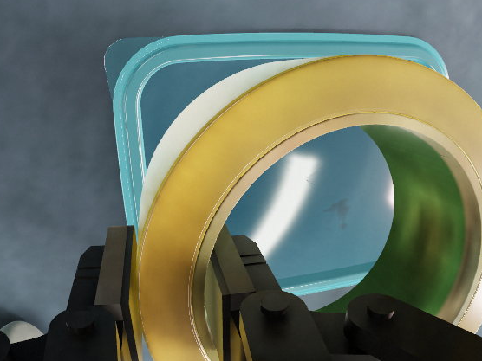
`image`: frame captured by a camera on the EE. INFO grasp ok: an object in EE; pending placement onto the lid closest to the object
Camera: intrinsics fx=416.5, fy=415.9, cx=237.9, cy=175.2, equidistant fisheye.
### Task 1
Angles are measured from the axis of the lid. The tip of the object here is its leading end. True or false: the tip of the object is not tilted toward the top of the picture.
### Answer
True
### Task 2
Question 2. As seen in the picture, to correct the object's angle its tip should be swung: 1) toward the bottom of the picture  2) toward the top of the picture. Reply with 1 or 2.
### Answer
2
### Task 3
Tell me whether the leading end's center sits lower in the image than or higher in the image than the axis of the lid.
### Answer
Lower
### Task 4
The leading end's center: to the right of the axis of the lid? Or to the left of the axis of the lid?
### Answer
Left
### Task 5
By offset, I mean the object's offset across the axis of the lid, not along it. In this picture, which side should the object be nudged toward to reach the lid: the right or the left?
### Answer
It should be nudged toward the right.
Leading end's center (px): [298, 220]
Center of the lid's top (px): [307, 181]
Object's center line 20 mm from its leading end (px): [320, 242]
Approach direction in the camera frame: [-0.22, -0.32, 0.92]
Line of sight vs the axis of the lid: 29.6 degrees
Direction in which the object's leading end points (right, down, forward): [-0.20, -0.23, 0.95]
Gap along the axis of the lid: 26 mm
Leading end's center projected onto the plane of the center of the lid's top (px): [275, 193]
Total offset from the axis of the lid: 14 mm
